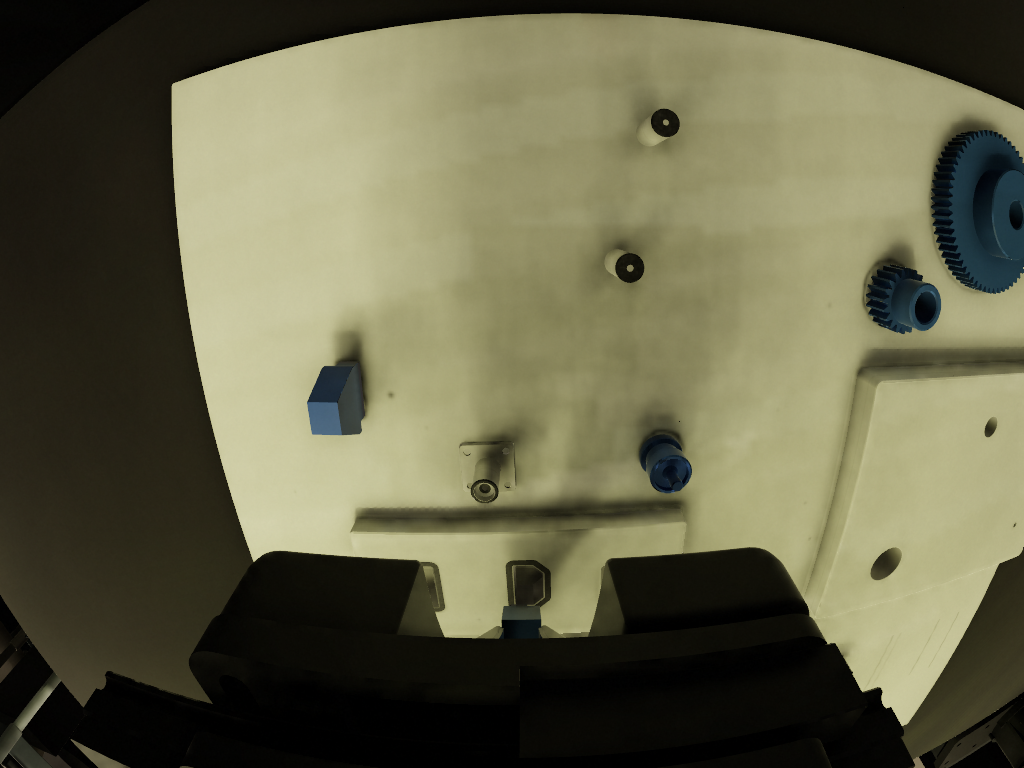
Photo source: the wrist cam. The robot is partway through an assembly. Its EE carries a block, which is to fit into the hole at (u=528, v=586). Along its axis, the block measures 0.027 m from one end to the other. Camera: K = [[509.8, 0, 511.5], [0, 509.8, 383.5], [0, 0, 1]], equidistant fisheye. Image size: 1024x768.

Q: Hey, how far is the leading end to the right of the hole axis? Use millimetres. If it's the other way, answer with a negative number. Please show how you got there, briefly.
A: Leading end at (522, 625), hole at (528, 586)
Gap along the axis ≈ 7.3 mm
Pushed straight in, it lands at (522, 612)
Its miss has a component of 6.7 px to the left
Scale that way ≈ 2.78 px/mm
Offset = 6.7 / 2.78 = 2.4 mm
So: -2.4
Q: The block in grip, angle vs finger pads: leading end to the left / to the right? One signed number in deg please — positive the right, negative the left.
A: 0
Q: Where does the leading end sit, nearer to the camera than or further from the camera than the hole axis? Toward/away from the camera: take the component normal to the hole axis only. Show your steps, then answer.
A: Leading end at (522, 625), hole at (528, 586)
Gap along the axis ≈ 7.3 mm
Pushed straight in, it lands at (522, 612)
Its miss has a component of 25.6 px further from the camera
Scale that way ≈ 1.99 px/mm
Offset = 25.6 / 1.99 = 12.9 mm
So: Further
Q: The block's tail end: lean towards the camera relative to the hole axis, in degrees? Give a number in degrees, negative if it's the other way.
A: +28
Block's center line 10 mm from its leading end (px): (521, 634)
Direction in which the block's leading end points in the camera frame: [0.02, 0.17, 0.99]
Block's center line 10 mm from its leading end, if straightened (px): (521, 645)
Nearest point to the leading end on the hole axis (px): (529, 600)
